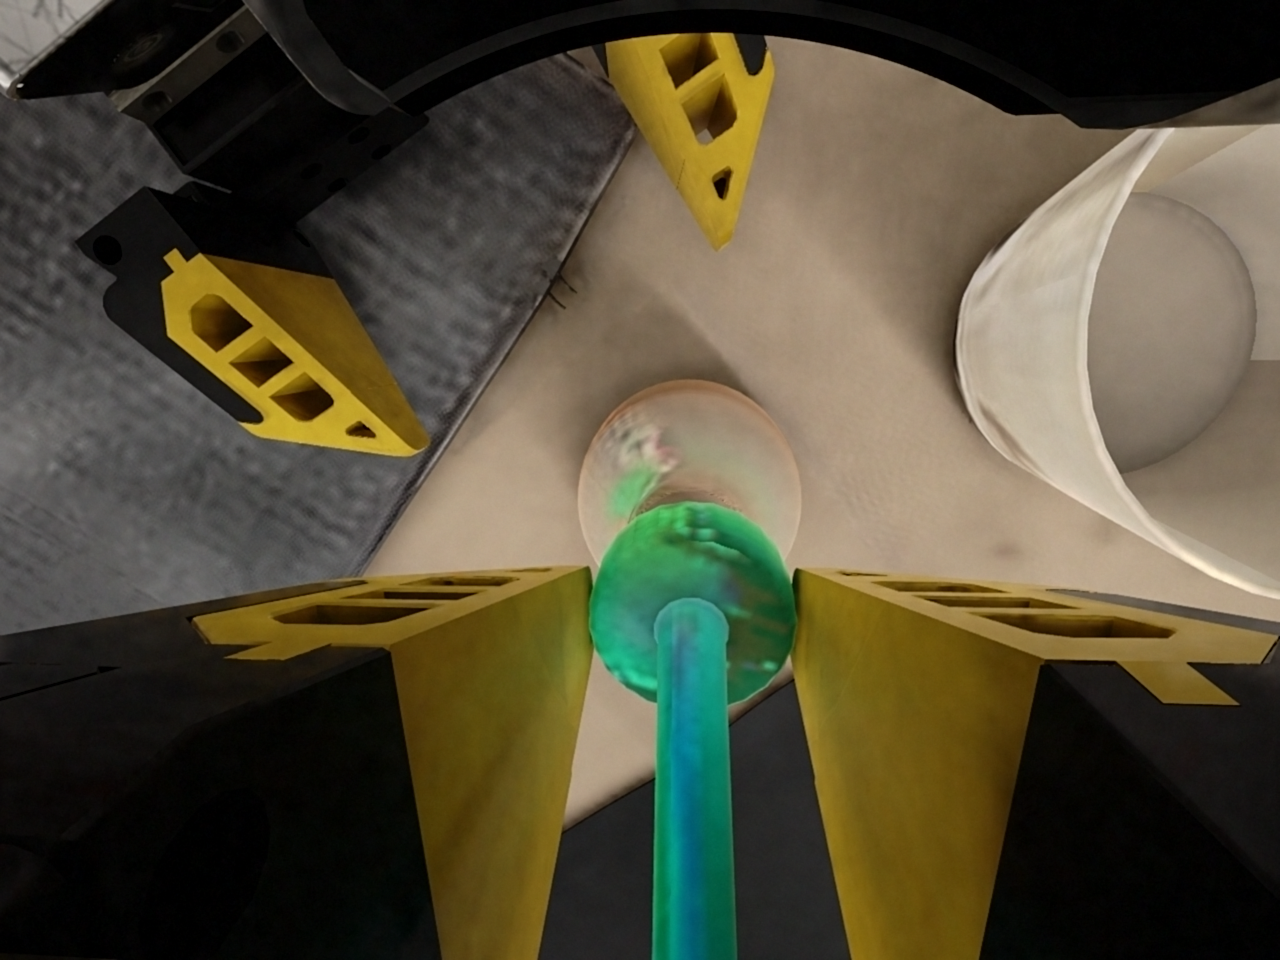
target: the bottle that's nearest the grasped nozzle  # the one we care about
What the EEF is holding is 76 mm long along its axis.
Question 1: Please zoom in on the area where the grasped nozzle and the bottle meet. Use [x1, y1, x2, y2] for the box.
[350, 180, 1130, 960]
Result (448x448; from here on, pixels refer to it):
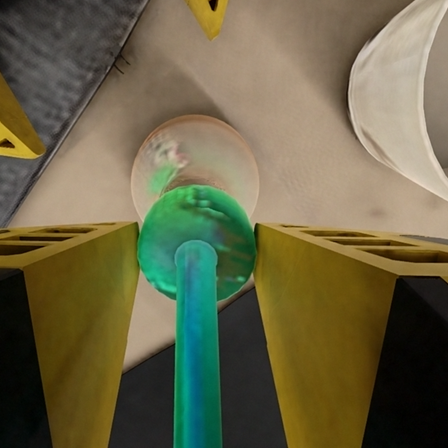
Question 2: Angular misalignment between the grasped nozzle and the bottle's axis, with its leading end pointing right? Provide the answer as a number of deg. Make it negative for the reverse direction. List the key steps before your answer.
Leading end at x=196, y=235
50 mm back along its center line: x=193, y=384
If it were straight, that would be at x=199, y=345
The difference has a component of 7.4 px left
At about 6.45 px/mm, that's 7.4 / 6.45 = 1.1 mm
Its tail end leans asin(1.1 / 50) = 1° that way, so its leading end points right
Answer: 1
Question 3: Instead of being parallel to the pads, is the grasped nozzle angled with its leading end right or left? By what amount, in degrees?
1° right
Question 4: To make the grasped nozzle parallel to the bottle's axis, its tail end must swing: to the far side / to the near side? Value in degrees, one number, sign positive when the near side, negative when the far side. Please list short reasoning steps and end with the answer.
Leading end at x=196, y=235
50 mm back along its center line: x=193, y=384
If it were straight, that would be at x=199, y=345
The difference has a component of 41.4 px to the far side
At about 5.78 px/mm, that's 41.4 / 5.78 = 7.2 mm
Its tail end leans asin(7.2 / 50) = 8° that way, so its leading end points to the near side
Answer: 8
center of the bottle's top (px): x=194, y=211
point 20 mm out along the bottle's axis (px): x=195, y=229
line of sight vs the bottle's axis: 16°
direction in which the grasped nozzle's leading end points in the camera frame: [0.09, -0.30, 0.95]
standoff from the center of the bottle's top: 25.2 mm
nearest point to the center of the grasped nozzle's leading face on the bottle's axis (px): x=195, y=235
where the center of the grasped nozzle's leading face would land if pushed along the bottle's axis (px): x=195, y=211
